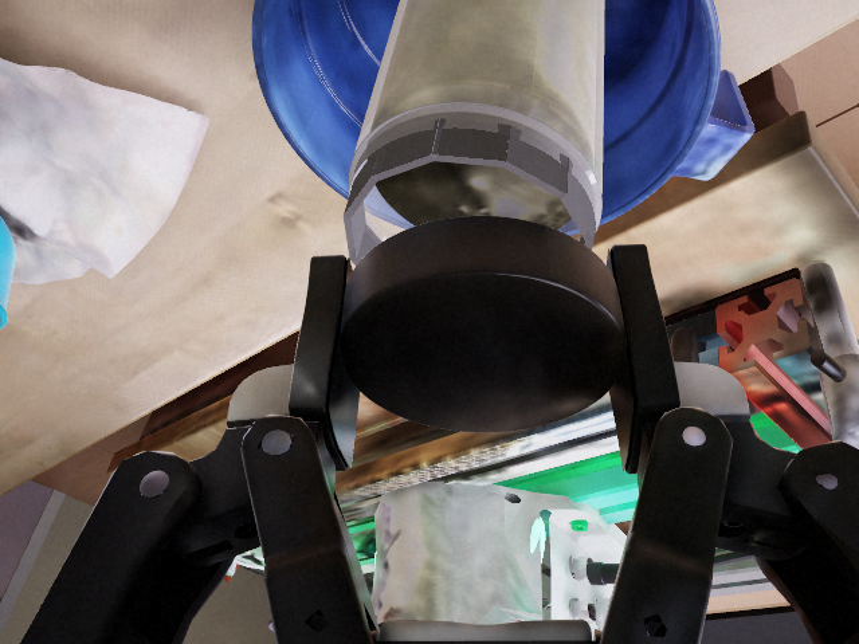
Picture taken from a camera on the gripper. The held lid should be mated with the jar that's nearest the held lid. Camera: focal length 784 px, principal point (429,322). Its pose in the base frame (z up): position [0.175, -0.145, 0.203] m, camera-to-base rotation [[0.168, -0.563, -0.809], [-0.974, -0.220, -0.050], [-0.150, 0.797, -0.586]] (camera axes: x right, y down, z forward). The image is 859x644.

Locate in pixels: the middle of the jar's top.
(465,250)

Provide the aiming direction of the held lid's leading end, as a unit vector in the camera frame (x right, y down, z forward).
[0.02, -0.78, 0.62]

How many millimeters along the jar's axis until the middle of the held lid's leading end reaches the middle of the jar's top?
4.2 mm

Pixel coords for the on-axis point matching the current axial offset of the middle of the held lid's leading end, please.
(462,267)

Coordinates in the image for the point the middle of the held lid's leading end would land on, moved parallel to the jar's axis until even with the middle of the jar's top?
(482,292)

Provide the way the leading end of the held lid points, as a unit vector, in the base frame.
[-0.06, 0.12, -0.99]

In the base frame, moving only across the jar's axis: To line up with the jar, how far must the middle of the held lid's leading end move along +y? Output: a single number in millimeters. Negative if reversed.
5.8

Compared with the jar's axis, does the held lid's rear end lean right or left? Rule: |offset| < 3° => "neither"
Right

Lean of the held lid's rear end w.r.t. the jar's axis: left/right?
Right

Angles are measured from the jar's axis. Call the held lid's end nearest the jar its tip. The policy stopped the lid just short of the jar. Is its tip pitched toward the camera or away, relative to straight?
Its tip is pitched away from the camera.

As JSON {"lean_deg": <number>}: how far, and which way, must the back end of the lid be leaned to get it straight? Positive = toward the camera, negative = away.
{"lean_deg": -3}

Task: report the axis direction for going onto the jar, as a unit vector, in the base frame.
[0.00, 0.00, -1.00]

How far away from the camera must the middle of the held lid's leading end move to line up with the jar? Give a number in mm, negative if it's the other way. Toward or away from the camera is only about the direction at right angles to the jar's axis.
-11.4

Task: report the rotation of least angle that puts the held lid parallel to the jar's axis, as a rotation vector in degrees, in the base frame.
[-7, -3, 0]
